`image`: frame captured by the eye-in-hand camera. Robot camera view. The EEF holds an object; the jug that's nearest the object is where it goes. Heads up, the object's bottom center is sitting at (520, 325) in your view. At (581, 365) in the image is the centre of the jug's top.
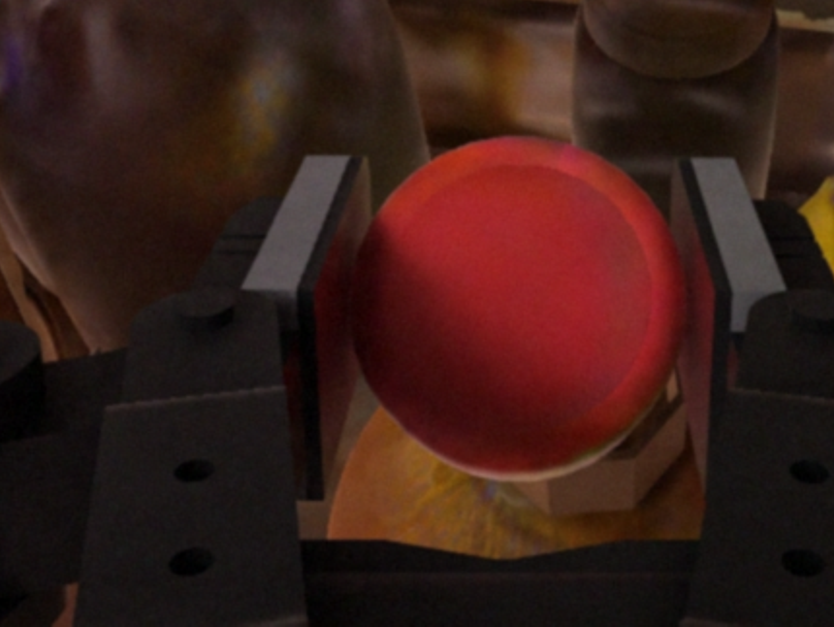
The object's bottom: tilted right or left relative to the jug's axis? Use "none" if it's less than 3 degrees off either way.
none

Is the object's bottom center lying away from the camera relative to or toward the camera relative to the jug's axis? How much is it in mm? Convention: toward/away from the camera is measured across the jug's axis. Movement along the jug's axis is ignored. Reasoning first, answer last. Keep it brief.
Bottom at (520, 325), jug at (581, 365)
Gap along the axis ≈ 25.6 mm
Pushed straight on, it lands at (531, 422)
Its miss has a component of 52.4 px toward the camera
Scale that way ≈ 6.76 px/mm
Offset = 52.4 / 6.76 = 7.8 mm
Answer: 7.8 mm toward

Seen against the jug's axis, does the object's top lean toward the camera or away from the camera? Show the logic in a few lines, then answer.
Bottom at (520, 325)
20 mm back along its center line: (520, 297)
If it were straight, that would be at (509, 231)
The difference has a component of 59.1 px toward the camera
At about 8.01 px/mm, that's 59.1 / 8.01 = 7.4 mm
Its top leans asin(7.4 / 20) = 22° that way, so its bottom points away from the camera
Answer: toward
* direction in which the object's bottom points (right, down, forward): [-0.03, 0.33, 0.94]
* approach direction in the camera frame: [0.03, 0.65, 0.76]
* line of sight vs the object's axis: 8 degrees
